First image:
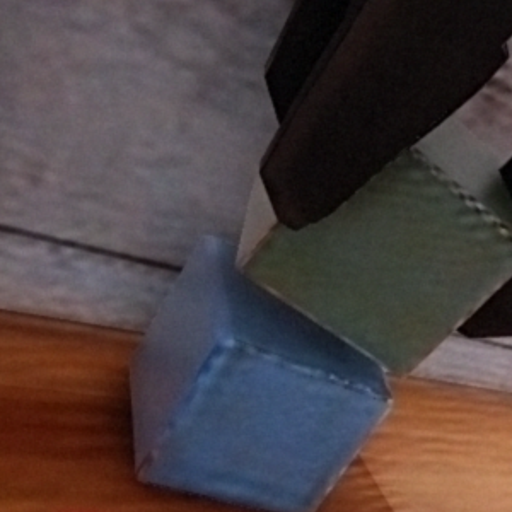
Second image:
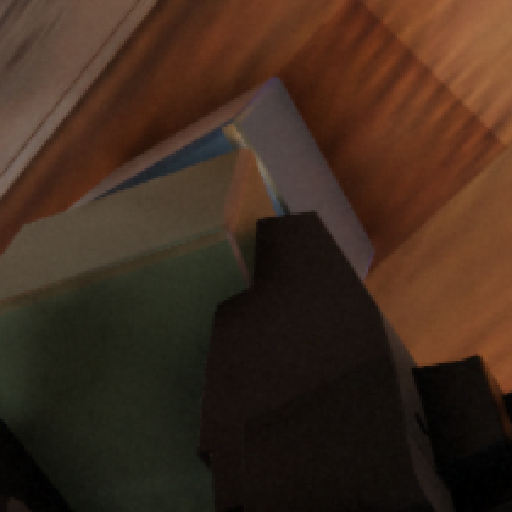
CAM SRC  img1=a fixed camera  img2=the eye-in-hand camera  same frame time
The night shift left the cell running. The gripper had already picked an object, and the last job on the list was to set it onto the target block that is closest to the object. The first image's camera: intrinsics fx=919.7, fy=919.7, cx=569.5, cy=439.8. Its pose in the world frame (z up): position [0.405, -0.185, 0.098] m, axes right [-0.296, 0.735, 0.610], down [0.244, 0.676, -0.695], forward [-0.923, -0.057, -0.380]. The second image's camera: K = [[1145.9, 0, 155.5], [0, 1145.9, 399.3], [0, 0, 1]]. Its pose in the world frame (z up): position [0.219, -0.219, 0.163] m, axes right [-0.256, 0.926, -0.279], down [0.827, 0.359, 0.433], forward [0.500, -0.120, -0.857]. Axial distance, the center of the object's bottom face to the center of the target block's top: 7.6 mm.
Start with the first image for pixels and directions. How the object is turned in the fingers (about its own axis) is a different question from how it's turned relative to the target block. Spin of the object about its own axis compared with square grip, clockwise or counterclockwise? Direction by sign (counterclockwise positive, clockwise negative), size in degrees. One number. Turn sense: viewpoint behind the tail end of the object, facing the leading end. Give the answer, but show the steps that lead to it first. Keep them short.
Across its leading end, its midline runs from [243, 220] to [400, 330]
Square in the fingers, that would run from [243, 231] to [398, 320]
So it's rolled about 11° clockwise
So: -11
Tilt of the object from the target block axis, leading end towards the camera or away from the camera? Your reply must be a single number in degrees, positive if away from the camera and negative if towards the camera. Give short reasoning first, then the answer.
If it were straight, the object would be seen about 66° from end-on
It's seen about 65° from end-on
Its tail end leans 66 - 65 = 1° towards the camera, so its leading end points away from the camera
So: 1
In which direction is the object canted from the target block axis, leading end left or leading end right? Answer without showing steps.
Left
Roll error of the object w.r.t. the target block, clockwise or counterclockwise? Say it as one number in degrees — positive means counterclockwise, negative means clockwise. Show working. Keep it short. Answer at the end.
Across its leading end, its midline runs from [243, 220] to [400, 330]
Matched to the target block, that would run from [242, 231] to [398, 320]
So it's rolled about 11° clockwise
So: -11
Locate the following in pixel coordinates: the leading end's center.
[326, 279]
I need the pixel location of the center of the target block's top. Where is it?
[301, 315]
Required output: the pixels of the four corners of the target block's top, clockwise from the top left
[204, 229], [362, 297], [399, 402], [222, 339]
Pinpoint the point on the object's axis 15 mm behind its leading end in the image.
[388, 213]
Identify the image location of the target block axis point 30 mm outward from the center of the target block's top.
[403, 163]
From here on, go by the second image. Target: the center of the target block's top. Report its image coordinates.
[192, 276]
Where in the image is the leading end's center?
[177, 296]
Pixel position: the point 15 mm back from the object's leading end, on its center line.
[161, 347]
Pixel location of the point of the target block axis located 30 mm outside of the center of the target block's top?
[121, 374]
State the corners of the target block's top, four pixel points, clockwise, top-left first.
[41, 228], [231, 117], [351, 326], [159, 414]
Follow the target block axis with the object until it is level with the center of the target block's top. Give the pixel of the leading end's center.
[192, 275]
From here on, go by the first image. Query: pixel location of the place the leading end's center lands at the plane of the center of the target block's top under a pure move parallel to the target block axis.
[302, 315]
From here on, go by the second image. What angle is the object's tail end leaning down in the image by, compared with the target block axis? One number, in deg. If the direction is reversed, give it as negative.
0
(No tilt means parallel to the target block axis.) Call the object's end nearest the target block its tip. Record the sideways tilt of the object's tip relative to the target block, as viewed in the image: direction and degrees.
Left, 8°
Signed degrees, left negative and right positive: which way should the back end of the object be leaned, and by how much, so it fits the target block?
-8°
